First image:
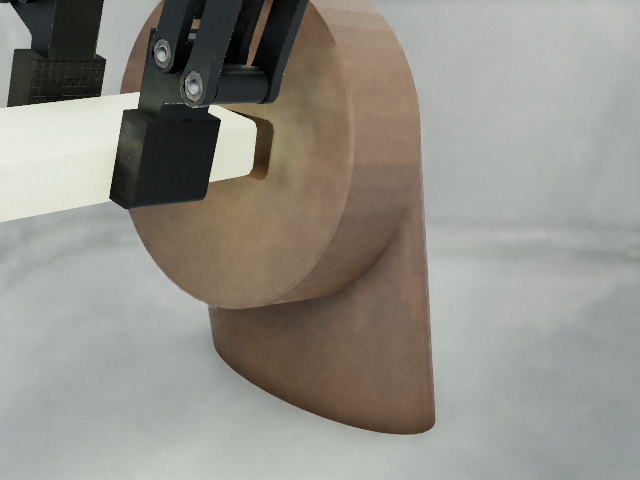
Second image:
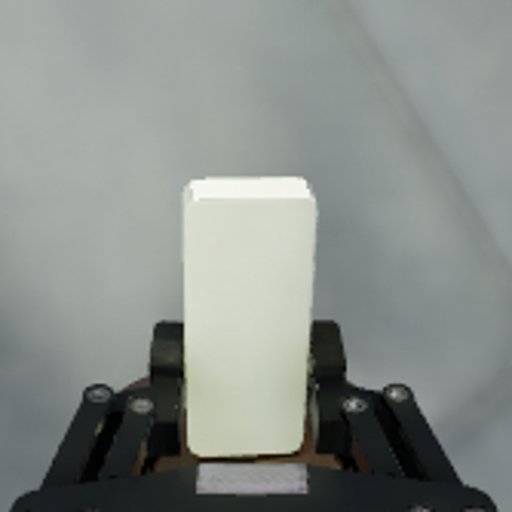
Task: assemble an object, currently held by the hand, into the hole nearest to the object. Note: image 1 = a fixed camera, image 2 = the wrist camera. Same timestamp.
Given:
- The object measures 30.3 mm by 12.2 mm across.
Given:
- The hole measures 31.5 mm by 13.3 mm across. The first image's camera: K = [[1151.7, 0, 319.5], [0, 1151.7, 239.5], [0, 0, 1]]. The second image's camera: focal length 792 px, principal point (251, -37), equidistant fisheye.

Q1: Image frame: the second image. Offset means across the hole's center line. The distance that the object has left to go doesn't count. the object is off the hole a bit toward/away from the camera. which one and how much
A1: toward, 2.7 mm

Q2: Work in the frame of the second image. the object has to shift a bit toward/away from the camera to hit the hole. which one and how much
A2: away, 2.7 mm

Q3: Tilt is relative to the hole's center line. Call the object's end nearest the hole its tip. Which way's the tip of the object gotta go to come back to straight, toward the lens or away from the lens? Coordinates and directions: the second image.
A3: Away

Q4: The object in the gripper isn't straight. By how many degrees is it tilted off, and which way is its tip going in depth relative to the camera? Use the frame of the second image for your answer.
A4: 8°, tip toward the camera

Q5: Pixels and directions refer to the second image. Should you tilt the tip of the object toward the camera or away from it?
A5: away

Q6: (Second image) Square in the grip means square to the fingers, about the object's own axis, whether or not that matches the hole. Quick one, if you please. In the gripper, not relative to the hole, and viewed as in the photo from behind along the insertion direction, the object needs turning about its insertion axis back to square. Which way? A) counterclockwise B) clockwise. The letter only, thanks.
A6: B

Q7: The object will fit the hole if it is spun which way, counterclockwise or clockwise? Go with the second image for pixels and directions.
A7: counterclockwise

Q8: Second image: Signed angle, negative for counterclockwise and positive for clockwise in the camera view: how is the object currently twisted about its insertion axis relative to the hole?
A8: 5°

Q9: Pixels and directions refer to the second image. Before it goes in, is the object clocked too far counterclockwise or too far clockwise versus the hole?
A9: clockwise

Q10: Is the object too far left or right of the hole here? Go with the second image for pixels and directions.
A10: left
